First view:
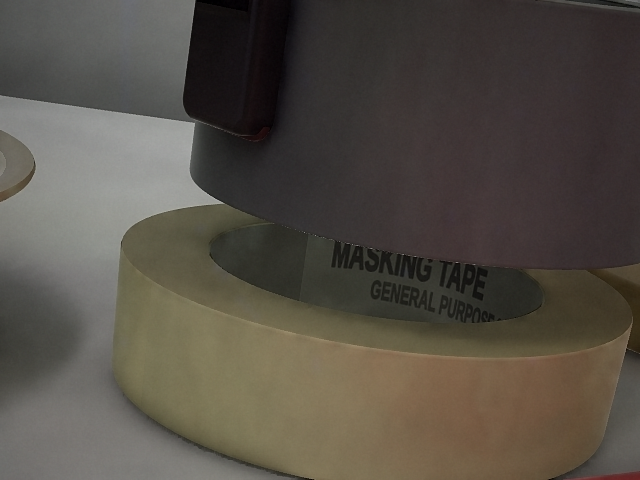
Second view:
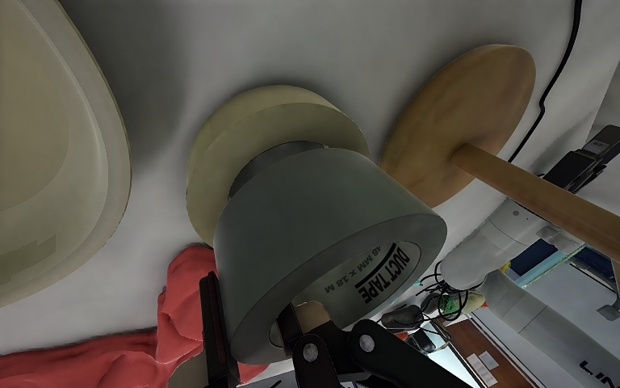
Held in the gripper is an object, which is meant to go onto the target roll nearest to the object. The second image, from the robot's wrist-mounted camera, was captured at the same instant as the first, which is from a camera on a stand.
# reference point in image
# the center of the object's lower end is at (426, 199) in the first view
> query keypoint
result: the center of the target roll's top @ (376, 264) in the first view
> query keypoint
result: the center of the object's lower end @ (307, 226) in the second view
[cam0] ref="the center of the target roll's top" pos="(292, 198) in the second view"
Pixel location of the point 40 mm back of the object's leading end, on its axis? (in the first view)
(456, 14)

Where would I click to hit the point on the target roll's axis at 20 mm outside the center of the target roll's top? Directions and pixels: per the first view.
(389, 178)

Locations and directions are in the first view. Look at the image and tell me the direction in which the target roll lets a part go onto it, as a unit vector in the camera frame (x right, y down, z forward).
[-0.13, 0.96, 0.24]

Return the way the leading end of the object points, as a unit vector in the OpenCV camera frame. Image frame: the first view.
[-0.14, 0.96, 0.25]

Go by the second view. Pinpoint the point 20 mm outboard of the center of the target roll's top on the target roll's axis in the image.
(305, 220)

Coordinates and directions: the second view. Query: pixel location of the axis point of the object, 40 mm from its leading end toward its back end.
(342, 287)

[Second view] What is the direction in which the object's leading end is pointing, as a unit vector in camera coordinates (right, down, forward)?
[-0.41, -0.60, 0.68]

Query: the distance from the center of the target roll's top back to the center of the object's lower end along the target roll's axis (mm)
17.3 mm

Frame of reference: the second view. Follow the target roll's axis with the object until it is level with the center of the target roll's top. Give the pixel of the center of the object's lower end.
(297, 208)

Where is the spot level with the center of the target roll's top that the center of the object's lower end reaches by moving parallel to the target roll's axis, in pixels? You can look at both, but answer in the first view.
(414, 275)

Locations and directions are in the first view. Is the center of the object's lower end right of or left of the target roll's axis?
right

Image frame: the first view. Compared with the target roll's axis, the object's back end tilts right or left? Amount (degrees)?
0°

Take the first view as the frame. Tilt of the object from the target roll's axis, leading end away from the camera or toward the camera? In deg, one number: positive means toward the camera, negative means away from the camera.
0

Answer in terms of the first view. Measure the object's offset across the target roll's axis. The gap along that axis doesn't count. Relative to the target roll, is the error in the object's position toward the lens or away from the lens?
Toward the lens

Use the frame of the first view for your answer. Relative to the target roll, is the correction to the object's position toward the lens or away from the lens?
Away from the lens
